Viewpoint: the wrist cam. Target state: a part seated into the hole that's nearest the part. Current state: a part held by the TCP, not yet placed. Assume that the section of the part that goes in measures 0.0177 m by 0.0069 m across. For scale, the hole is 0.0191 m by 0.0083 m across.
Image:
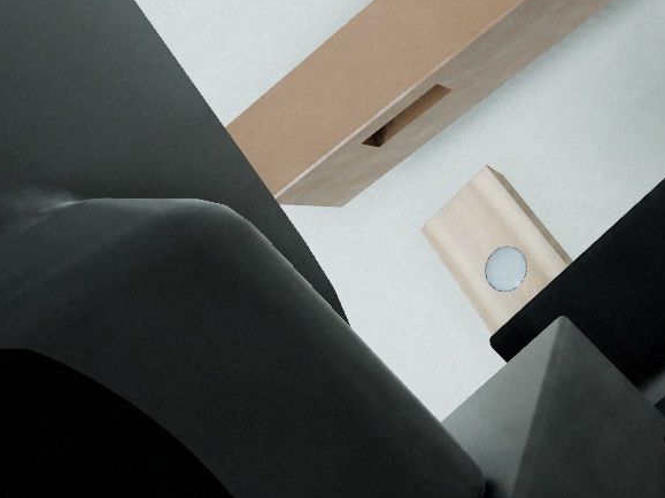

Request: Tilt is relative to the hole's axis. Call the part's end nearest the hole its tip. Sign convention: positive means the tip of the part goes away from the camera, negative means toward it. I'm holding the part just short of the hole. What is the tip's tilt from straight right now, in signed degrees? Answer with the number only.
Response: 19

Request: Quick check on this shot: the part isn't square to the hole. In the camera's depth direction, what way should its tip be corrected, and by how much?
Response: Toward the camera, 19°

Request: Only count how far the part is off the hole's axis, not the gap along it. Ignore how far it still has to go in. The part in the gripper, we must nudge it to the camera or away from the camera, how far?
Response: Away from the camera, 2.0 mm.

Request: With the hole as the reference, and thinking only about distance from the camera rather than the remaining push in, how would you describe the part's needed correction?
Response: Further from the camera

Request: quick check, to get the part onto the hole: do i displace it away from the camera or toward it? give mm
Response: away from the camera, 2.0 mm

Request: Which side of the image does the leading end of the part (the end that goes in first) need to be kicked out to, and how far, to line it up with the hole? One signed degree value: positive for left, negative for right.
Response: -4°
